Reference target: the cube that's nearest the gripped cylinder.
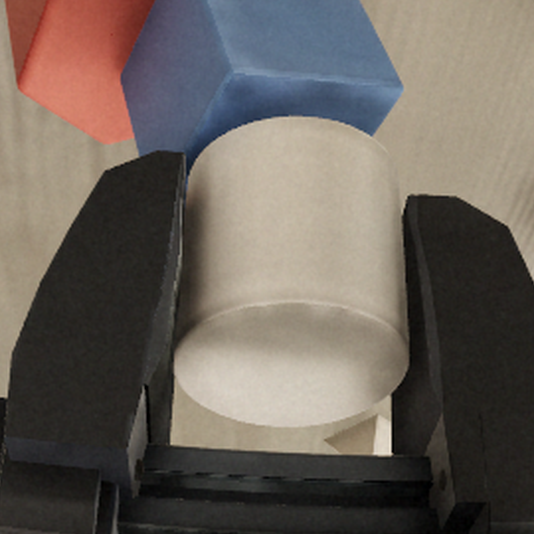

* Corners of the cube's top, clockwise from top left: (232, 68), (409, 90), (315, 225), (151, 217)
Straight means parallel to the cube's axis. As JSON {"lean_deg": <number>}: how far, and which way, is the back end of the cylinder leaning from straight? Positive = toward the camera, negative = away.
{"lean_deg": 8}
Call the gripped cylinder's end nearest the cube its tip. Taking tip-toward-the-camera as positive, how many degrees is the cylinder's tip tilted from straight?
-8 degrees
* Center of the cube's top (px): (278, 155)
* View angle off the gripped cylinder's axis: 49°
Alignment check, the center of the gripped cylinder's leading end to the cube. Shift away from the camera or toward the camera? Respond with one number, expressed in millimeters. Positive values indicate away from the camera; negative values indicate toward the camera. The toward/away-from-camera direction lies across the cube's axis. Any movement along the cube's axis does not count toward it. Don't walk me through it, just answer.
0
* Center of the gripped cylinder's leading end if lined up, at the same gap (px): (291, 191)
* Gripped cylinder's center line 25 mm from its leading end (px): (292, 341)
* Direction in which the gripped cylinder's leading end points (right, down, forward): [0.03, -0.65, 0.76]
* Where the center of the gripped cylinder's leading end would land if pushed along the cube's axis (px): (280, 154)
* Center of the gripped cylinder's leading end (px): (293, 190)
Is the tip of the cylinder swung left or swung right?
It's swung right.
